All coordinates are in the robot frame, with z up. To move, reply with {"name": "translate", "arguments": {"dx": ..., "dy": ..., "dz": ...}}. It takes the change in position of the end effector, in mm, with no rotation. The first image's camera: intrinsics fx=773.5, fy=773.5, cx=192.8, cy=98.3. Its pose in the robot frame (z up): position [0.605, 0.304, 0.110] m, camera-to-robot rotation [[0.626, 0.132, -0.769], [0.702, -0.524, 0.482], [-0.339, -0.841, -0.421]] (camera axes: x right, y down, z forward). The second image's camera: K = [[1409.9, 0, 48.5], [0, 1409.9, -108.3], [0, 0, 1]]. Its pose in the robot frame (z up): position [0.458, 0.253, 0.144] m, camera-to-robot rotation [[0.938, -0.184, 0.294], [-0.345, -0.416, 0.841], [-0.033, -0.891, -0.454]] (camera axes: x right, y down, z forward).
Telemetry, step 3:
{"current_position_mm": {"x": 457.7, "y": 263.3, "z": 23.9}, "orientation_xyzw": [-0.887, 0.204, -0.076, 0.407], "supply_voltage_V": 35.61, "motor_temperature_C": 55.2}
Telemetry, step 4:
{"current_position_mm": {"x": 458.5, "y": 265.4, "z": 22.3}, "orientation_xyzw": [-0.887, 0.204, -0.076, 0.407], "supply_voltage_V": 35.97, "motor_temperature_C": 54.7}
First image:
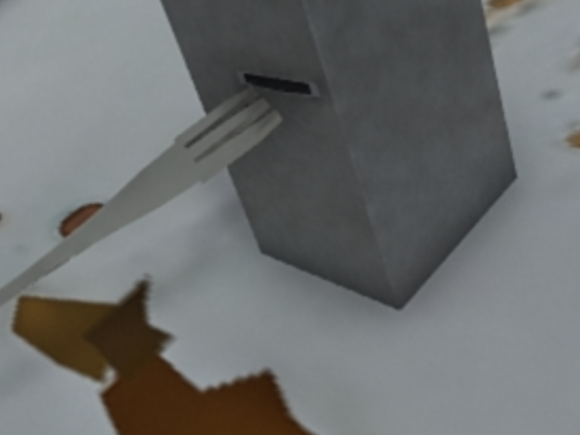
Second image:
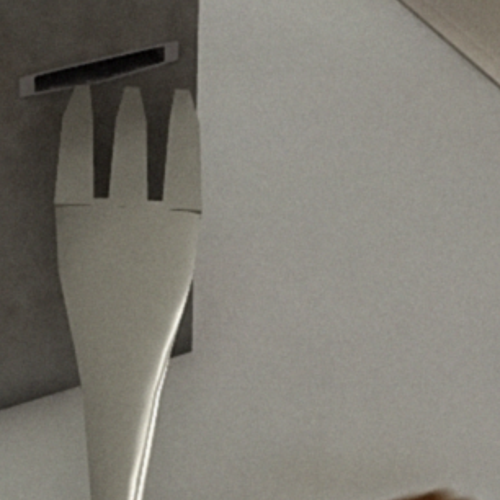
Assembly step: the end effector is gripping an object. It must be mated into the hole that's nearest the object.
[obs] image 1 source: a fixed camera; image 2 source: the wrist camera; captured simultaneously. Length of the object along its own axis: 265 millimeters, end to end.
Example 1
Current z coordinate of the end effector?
22.3 mm
